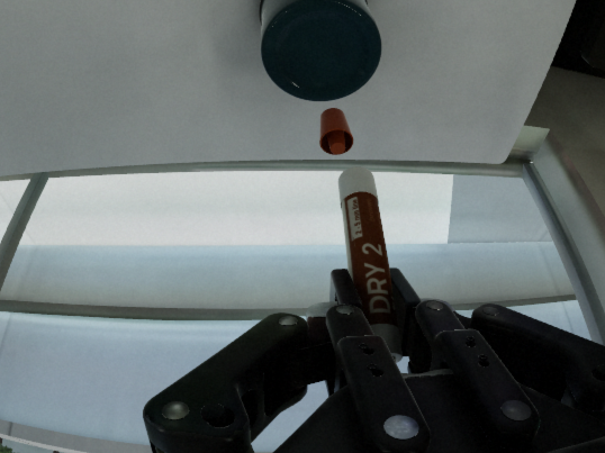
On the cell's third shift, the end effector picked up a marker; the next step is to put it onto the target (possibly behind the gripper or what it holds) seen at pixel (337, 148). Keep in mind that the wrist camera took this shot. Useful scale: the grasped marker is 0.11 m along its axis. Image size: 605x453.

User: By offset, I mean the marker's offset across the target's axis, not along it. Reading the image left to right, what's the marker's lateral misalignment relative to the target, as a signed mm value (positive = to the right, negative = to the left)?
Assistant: +6 mm
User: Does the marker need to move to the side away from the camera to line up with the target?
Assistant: Yes
